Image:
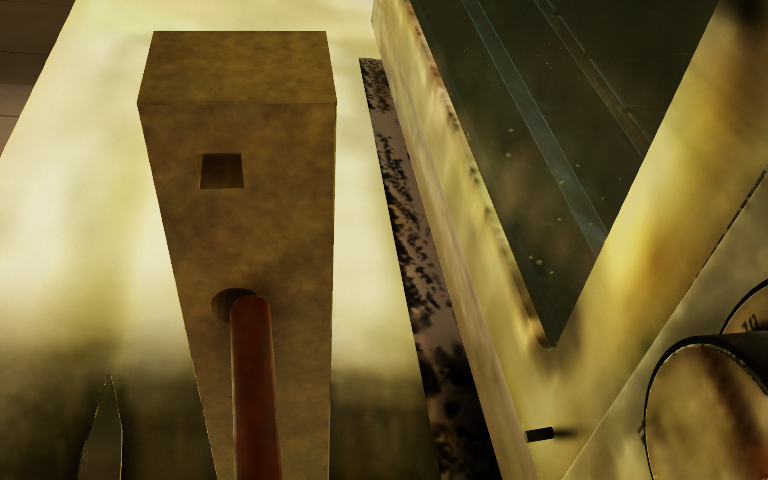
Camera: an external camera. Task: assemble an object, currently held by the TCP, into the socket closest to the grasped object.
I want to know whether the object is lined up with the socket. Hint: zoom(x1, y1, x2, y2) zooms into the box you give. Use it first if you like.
zoom(120, 250, 350, 480)
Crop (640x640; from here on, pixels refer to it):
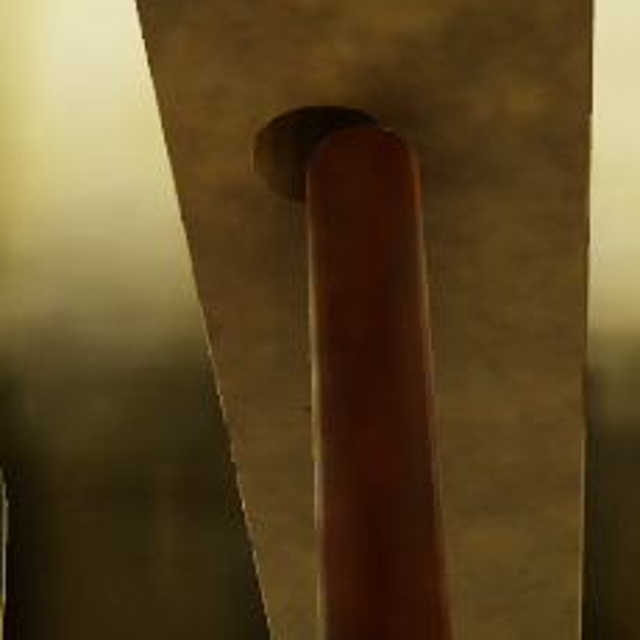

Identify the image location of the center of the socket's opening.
(325,156)

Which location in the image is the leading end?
(361,151)

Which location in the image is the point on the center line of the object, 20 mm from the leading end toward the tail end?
(372,375)

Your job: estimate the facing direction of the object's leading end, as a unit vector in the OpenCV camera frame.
[-0.16, -0.76, 0.62]

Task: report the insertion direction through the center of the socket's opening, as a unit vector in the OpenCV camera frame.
[-0.14, -0.69, 0.71]

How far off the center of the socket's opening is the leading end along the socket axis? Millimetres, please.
3.0 mm

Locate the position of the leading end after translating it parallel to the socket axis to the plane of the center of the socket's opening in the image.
(362,122)

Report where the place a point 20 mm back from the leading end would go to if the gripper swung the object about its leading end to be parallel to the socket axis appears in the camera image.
(359,359)

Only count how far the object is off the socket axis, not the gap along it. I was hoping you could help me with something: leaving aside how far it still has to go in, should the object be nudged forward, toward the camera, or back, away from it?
back

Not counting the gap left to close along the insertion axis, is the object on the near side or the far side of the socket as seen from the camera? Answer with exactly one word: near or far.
near

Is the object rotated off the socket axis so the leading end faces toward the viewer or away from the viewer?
toward

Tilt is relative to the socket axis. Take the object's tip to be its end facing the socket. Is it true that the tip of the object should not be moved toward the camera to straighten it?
Yes

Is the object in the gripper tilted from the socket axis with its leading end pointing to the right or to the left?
left
